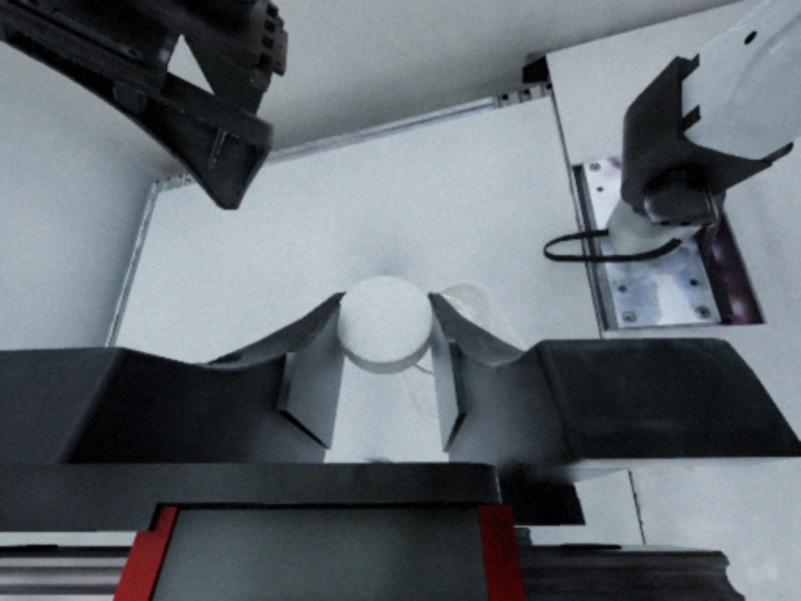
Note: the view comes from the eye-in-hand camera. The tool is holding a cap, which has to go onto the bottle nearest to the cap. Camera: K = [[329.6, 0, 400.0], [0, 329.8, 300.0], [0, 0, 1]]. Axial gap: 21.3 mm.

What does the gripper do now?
Swing the cap's back end 15° left and 12° toward the bottom of the picture, pivoting on its bottom. Shift the cap 17.4 mm right and 4.1 mm toward the top of the picture. Then guide it straight on.

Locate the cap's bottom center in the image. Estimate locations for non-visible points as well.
(385, 329)

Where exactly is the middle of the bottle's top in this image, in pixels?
(436, 328)

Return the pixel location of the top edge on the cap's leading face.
(387, 290)

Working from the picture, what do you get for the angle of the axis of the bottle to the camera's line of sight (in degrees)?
17

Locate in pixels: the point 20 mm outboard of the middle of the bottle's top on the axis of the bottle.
(427, 317)

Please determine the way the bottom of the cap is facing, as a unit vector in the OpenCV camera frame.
[0.02, 0.52, 0.86]

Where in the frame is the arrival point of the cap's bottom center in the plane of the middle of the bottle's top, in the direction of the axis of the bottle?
(400, 339)
